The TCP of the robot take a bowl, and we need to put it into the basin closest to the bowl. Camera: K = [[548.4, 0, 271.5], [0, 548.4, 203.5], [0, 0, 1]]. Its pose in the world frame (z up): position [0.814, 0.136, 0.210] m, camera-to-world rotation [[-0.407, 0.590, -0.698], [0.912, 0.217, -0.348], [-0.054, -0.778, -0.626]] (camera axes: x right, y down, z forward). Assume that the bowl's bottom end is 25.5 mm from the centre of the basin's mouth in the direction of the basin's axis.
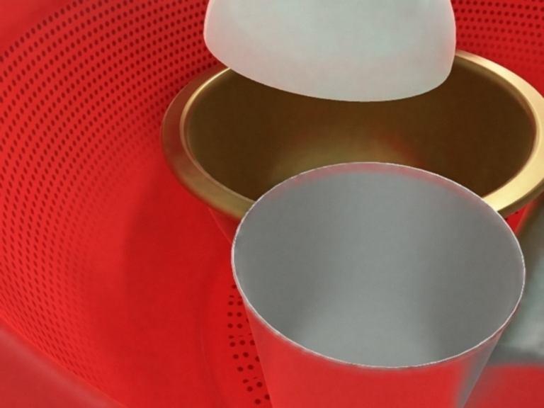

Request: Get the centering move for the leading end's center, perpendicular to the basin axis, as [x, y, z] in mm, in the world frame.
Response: [14.6, 19.6, 0.0]
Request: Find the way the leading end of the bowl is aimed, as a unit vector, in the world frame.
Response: [0.08, -0.13, -0.99]
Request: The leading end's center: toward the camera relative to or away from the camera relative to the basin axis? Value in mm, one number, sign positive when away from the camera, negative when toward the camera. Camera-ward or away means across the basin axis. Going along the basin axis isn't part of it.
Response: 19.9
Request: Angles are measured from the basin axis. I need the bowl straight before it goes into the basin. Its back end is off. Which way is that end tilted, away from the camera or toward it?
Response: Away from the camera.
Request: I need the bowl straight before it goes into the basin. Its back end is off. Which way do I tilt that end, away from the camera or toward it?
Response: Toward the camera.
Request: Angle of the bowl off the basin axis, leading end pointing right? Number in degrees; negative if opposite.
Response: -9
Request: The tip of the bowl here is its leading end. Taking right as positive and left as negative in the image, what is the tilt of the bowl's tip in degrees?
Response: -9°
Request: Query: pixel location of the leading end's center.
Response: (326, 45)
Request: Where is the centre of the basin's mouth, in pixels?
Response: (353, 108)
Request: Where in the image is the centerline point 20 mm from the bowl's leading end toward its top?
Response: (333, 5)
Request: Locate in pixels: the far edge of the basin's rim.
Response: (352, 40)
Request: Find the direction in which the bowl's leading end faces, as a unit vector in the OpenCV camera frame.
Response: [-0.10, 0.79, 0.61]
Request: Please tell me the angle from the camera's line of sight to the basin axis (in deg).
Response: 61°
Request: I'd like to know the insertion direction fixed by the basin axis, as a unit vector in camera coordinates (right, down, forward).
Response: [0.05, 0.78, 0.63]
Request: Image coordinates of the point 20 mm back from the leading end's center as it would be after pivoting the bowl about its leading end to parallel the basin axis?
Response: (327, 5)
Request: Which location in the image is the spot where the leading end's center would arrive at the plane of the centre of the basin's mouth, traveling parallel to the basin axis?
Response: (326, 90)
